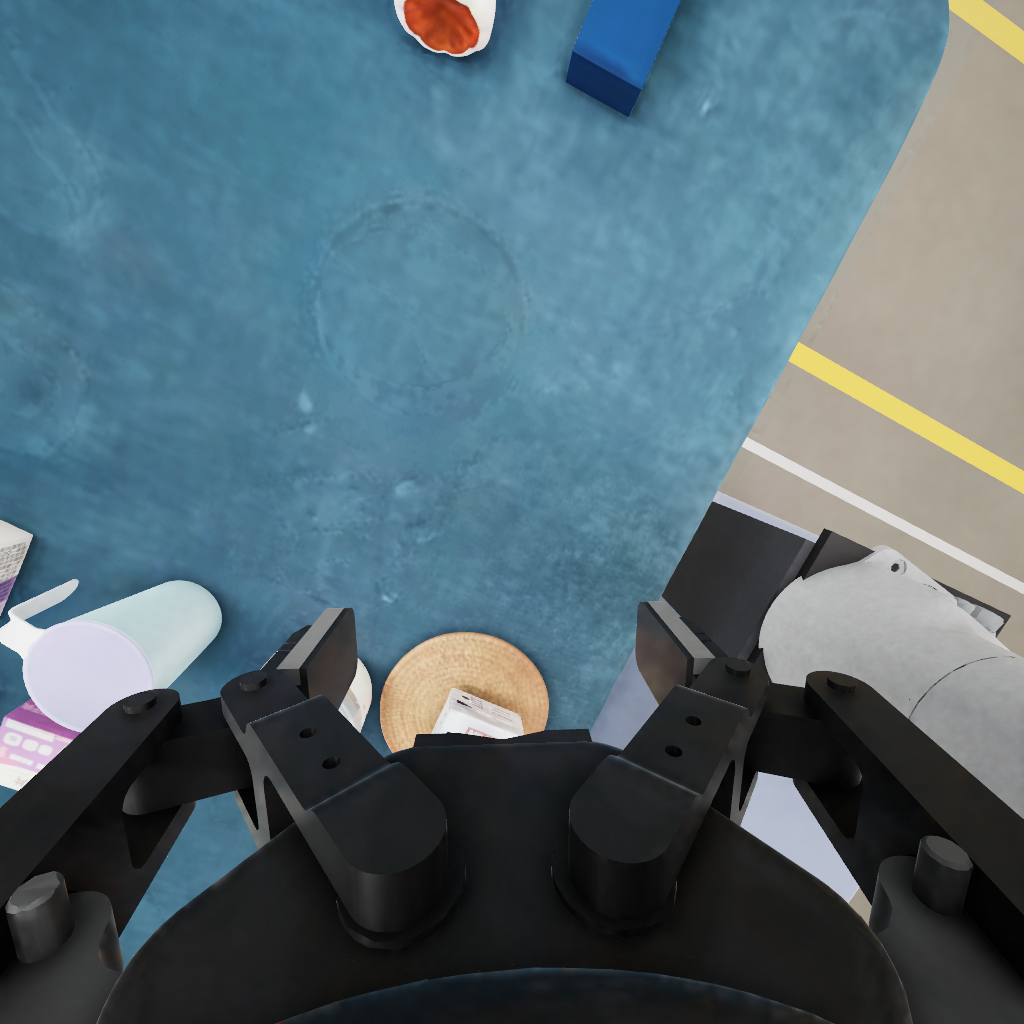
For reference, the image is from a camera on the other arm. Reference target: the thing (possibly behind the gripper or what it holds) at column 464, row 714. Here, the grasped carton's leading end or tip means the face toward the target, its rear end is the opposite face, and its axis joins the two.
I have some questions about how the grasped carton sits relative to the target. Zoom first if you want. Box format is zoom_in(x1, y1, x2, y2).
zoom_in(310, 530, 690, 910)
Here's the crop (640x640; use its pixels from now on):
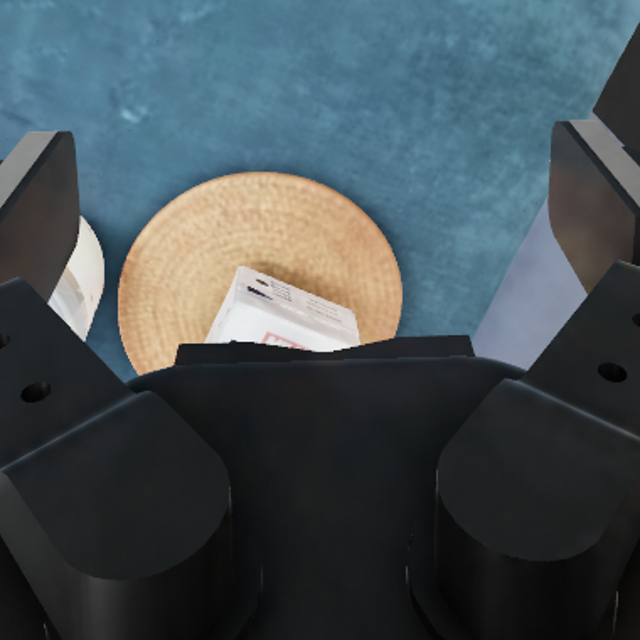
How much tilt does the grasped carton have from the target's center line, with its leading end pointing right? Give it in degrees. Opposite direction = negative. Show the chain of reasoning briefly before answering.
Leading end at (253, 378)
10 mm back along its center line: (252, 389)
If it were straight, that would be at (252, 392)
The difference has a component of 0.2 px right
At about 1.98 px/mm, that's 0.2 / 1.98 = 0.1 mm
Its rear end leans asin(0.1 / 10) = 1° that way, so its leading end points left
So: -1
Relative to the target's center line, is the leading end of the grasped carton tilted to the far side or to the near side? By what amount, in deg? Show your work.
If it were straight, the grasped carton would be seen about 39° from end-on
It's seen about 31° from end-on
Its rear end leans 39 - 31 = 8° to the near side, so its leading end points to the far side
So: 8° to the far side
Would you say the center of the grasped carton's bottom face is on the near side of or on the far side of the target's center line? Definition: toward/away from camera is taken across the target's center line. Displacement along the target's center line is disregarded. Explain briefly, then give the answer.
Leading end at (253, 378), target at (259, 310)
Gap along the axis ≈ 24.7 mm
Pushed straight on, it lands at (256, 346)
Its miss has a component of 37.1 px to the far side
Scale that way ≈ 1.63 px/mm
Offset = 37.1 / 1.63 = 22.8 mm
So: Far side
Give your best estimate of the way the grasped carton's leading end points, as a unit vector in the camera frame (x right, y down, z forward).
[-0.07, -0.08, 0.99]
